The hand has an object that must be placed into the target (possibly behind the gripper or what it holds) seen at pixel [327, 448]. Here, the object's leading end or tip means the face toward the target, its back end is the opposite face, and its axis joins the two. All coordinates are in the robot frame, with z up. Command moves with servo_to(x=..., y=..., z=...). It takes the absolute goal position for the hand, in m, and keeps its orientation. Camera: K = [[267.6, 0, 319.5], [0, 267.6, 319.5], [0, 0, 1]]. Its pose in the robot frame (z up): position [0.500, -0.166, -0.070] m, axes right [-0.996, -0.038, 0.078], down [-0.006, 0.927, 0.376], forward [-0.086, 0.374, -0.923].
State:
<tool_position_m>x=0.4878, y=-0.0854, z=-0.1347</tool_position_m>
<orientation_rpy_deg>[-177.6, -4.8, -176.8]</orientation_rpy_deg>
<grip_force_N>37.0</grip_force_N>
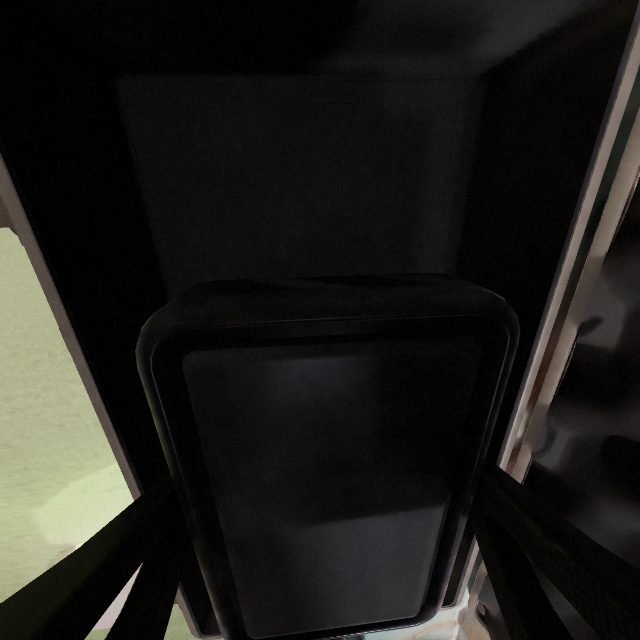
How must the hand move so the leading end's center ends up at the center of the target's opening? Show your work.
Now at x=0.4878, y=-0.0854, z=-0.1347
Move by x=0.0007, y=-0.0077, z=-0.0026
x: 0.4878 + 0.0007 = 0.4885
y: -0.0854 - 0.0077 = -0.0931
z: -0.1347 - 0.0026 = -0.1373
So: servo_to(x=0.4885, y=-0.0931, z=-0.1373)

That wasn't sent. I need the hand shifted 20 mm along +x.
servo_to(x=0.5078, y=-0.0854, z=-0.1347)
